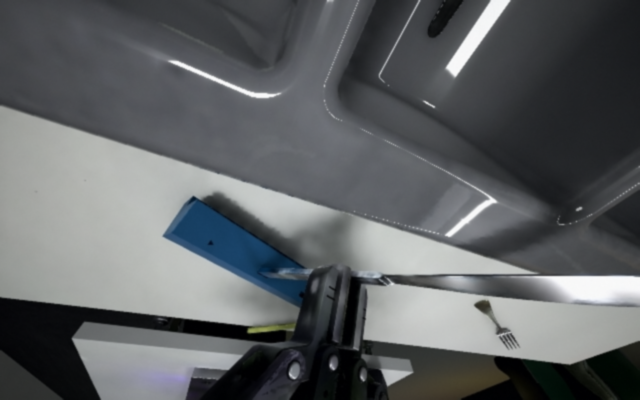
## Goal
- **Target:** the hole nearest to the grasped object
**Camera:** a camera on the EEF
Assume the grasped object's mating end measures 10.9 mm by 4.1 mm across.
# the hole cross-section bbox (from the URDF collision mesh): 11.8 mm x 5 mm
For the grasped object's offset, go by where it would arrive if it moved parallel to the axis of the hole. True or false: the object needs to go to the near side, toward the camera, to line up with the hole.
False
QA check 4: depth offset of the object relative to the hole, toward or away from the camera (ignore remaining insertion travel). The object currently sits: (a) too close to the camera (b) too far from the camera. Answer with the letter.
a
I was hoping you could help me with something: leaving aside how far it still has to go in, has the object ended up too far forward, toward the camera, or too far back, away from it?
forward
